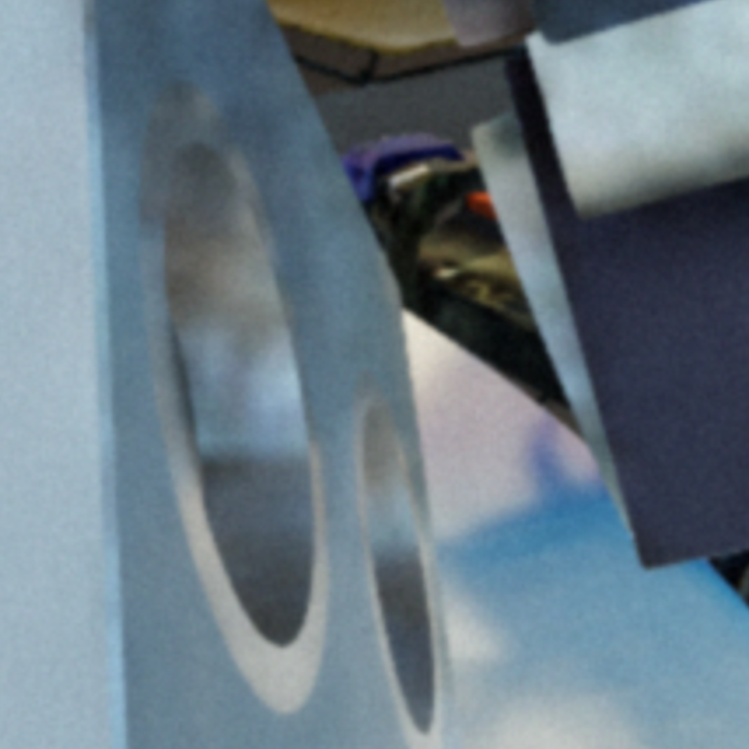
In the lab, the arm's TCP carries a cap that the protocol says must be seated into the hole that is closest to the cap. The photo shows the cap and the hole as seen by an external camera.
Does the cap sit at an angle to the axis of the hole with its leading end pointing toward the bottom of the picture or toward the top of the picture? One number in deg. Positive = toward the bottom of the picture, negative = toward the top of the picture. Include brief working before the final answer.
Leading end at (555,333)
10 mm back along its center line: (667,290)
If it were straight, that would be at (673,312)
The difference has a component of 22.4 px toward the top of the picture
At about 11.86 px/mm, that's 22.4 / 11.86 = 1.9 mm
Its back end leans asin(1.9 / 10) = 11° that way, so its leading end points toward the bottom of the picture
=> 11

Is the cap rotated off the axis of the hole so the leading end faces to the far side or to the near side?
Far side

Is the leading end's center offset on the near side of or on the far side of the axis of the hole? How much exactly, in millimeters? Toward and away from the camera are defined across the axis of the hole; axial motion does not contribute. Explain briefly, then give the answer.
Leading end at (555,333), hole at (249,390)
Gap along the axis ≈ 24.8 mm
Pushed straight in, it lands at (277,384)
Its miss has a component of 28.6 px to the far side
Scale that way ≈ 2.63 px/mm
Offset = 28.6 / 2.63 = 10.9 mm
=> 10.9 mm to the far side

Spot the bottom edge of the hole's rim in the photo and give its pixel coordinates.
(294,640)

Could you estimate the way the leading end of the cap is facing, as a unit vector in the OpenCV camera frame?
[-0.91, 0.37, 0.19]
